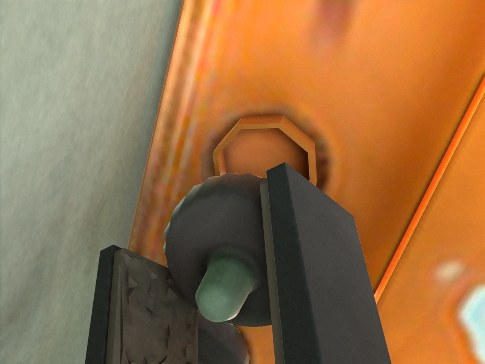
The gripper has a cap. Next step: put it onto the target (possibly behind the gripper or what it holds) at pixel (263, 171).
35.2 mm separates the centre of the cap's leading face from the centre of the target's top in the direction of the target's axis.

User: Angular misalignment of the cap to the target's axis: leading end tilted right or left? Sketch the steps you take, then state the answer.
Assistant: Leading end at (249, 241)
20 mm back along its center line: (220, 295)
If it were straight, that would be at (231, 293)
The difference has a component of 9.6 px left
At about 5.07 px/mm, that's 9.6 / 5.07 = 1.9 mm
Its rear end leans asin(1.9 / 20) = 5° that way, so its leading end points right
So: Right

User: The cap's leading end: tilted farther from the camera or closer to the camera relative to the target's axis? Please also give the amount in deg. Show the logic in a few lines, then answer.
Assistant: Leading end at (249, 241)
20 mm back along its center line: (220, 295)
If it were straight, that would be at (231, 293)
The difference has a component of 6.0 px farther from the camera
At about 4.04 px/mm, that's 6.0 / 4.04 = 1.5 mm
Its rear end leans asin(1.5 / 20) = 4° that way, so its leading end points closer to the camera
So: 4 deg closer

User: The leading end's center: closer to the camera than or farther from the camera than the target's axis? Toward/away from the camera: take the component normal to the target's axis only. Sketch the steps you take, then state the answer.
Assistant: Leading end at (249, 241), target at (263, 171)
Gap along the axis ≈ 35.2 mm
Pushed straight on, it lands at (271, 176)
Its miss has a component of 2.1 px farther from the camera
Scale that way ≈ 3.19 px/mm
Offset = 2.1 / 3.19 = 0.7 mm
So: Farther

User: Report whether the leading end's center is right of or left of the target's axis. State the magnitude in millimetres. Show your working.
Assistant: Leading end at (249, 241), target at (263, 171)
Gap along the axis ≈ 35.2 mm
Pushed straight on, it lands at (271, 176)
Its miss has a component of 9.3 px right
Scale that way ≈ 3.55 px/mm
Offset = 9.3 / 3.55 = 2.6 mm
So: 2.6 mm right
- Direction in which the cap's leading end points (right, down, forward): [0.30, -0.45, 0.84]
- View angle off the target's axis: 26 deg
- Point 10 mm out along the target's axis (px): (257, 186)
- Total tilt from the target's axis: 7 deg
